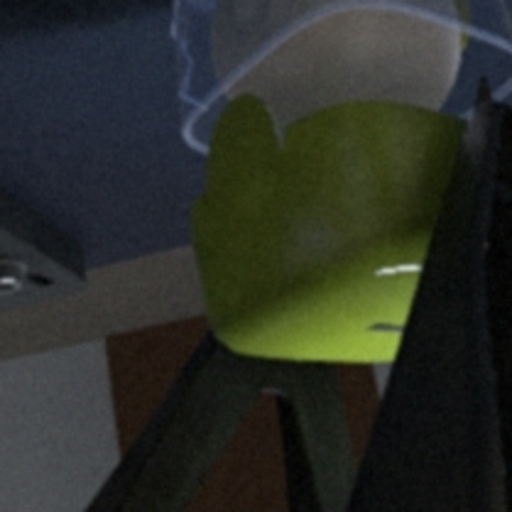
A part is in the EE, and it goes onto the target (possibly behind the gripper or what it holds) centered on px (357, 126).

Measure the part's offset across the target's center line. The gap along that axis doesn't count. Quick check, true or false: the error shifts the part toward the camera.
True

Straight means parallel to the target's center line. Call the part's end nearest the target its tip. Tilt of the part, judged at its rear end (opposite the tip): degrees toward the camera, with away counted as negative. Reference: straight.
2°

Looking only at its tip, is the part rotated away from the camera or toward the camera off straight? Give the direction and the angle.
Away from the camera, 2°

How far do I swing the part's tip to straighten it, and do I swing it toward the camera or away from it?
2°, toward the camera

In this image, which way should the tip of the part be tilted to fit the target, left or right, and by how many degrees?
Left, 2 degrees

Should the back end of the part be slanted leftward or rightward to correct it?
It should be slanted rightward.

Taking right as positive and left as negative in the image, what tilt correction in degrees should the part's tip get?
-2°
